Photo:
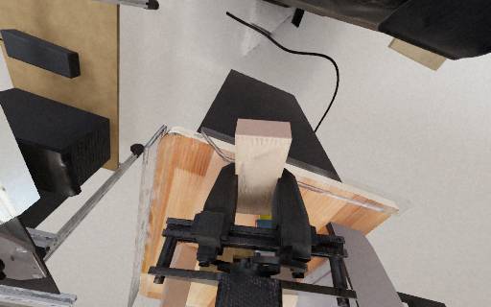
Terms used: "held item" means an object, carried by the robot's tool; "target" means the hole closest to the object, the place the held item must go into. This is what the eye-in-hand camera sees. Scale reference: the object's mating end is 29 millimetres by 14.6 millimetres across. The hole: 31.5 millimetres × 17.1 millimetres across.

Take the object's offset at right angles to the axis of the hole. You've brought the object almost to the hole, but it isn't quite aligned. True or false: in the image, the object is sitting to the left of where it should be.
False
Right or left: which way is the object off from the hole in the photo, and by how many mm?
Right, 3.2 mm
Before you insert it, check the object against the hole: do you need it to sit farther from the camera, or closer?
Closer
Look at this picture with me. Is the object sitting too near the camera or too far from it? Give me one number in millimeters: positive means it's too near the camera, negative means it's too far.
-21.7 mm
